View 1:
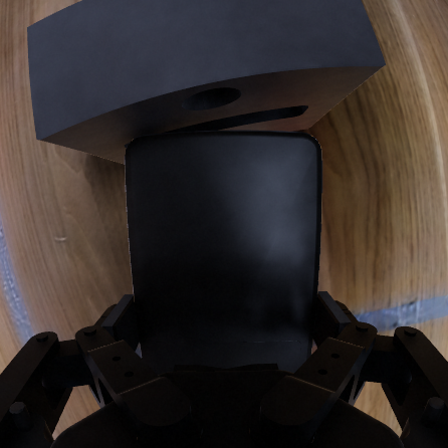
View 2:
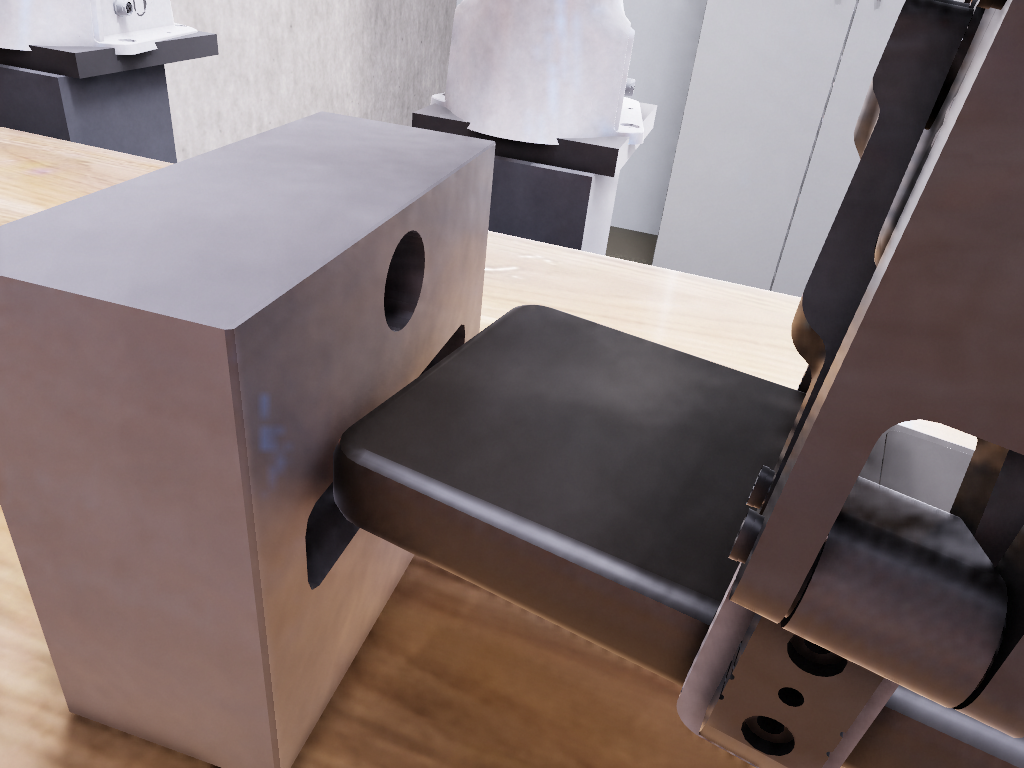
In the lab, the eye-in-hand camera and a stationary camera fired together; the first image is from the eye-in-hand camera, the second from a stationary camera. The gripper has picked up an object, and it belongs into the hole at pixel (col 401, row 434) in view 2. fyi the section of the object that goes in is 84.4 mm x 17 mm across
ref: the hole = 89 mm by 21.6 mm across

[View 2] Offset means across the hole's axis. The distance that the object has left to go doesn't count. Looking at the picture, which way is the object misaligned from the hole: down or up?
Up
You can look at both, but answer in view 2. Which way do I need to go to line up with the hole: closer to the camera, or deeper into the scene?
Deeper into the scene.
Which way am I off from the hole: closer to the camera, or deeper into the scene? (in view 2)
Closer to the camera.
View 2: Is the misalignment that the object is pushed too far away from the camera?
No
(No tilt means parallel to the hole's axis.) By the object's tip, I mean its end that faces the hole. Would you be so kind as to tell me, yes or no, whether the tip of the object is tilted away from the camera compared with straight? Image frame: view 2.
Yes
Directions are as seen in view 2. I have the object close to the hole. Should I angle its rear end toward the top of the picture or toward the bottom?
Top
